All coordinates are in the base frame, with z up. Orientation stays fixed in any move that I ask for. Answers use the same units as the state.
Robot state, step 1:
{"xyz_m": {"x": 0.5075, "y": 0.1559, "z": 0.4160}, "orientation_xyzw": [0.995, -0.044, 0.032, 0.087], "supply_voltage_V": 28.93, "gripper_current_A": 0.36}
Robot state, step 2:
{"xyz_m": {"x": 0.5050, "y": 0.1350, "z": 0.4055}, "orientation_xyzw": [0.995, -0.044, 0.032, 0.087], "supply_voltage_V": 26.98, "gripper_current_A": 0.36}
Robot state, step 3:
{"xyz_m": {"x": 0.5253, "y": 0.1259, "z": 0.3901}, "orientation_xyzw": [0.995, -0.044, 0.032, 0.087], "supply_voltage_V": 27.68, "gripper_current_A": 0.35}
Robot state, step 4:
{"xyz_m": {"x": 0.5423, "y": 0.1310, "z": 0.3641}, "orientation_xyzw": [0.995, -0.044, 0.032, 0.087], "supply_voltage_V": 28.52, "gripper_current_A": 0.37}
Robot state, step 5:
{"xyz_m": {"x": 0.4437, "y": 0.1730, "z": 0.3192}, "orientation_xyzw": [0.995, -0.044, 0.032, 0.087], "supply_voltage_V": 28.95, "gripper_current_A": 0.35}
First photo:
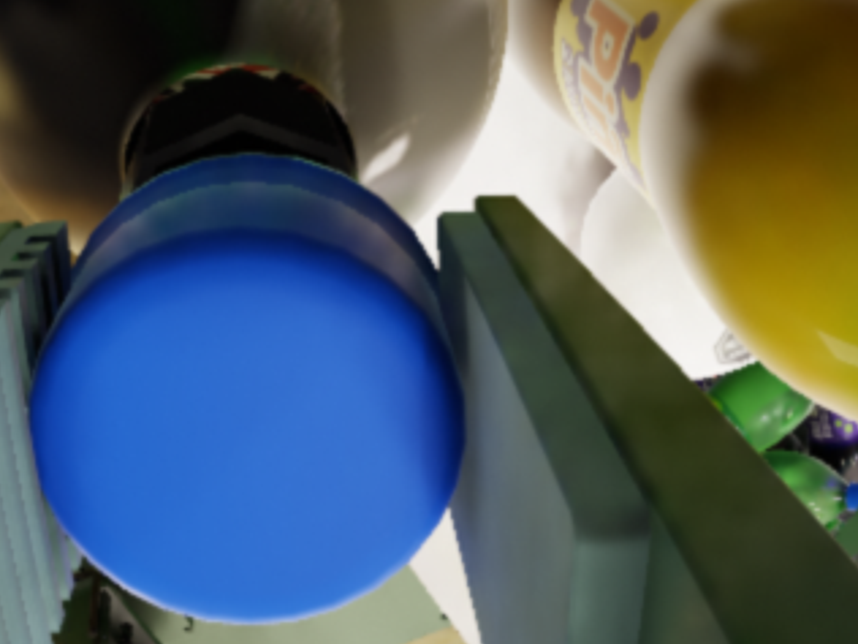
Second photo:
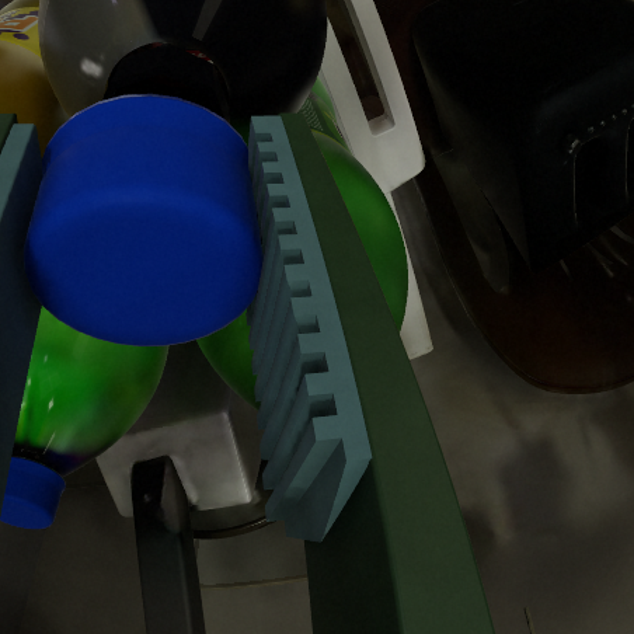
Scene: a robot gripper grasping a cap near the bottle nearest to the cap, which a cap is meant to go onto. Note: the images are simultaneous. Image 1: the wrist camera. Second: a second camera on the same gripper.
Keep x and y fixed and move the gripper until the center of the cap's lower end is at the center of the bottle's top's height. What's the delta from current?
{"x": 0.0000, "y": 0.0000, "z": -0.0191}
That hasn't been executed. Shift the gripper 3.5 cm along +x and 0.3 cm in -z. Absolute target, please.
{"x": 0.4787, "y": 0.1730, "z": 0.3162}
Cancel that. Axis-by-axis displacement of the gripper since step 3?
{"x": -0.0816, "y": 0.0471, "z": -0.0709}
